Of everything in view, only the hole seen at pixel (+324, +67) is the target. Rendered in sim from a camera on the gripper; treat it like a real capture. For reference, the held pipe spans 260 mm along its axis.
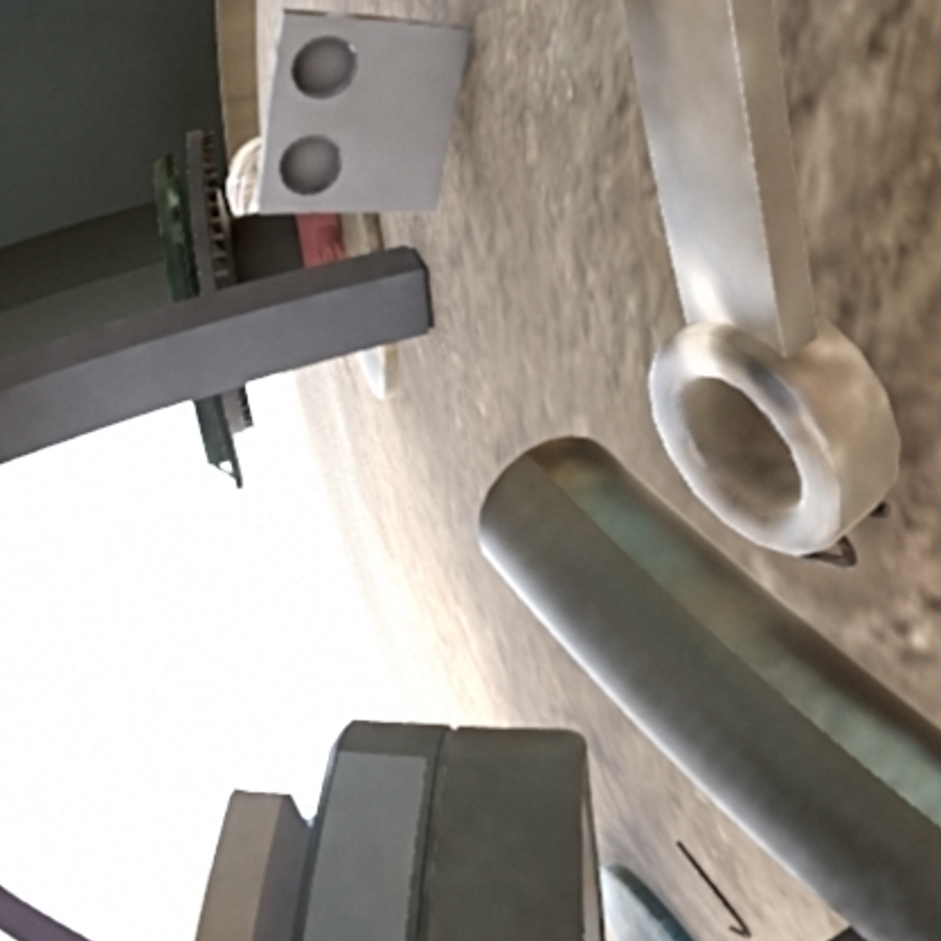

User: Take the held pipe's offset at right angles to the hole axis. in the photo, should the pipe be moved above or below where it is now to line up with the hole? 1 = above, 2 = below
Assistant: 1

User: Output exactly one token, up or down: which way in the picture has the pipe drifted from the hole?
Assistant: down

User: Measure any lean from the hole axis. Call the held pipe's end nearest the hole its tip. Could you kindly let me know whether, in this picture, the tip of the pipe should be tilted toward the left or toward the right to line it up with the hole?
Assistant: The tip should be tilted toward the right.

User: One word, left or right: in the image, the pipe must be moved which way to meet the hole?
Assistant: right

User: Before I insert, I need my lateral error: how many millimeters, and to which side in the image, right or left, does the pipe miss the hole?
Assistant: 7.4 mm, left
